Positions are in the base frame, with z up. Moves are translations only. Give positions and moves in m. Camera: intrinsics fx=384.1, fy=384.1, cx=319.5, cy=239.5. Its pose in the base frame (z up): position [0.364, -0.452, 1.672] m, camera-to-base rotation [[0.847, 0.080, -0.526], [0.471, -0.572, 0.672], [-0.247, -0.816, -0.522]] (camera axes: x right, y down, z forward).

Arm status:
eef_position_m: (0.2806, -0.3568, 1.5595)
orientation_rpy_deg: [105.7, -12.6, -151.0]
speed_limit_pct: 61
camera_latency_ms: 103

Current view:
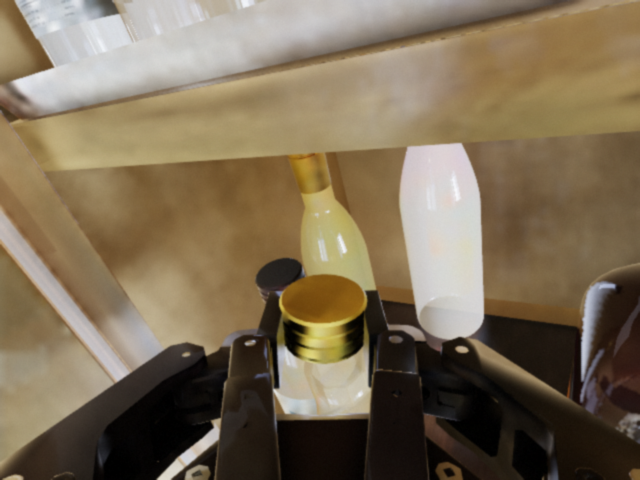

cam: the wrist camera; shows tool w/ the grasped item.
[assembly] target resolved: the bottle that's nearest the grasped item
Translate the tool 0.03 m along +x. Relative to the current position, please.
(0.0300, 0.0000, 0.0000)
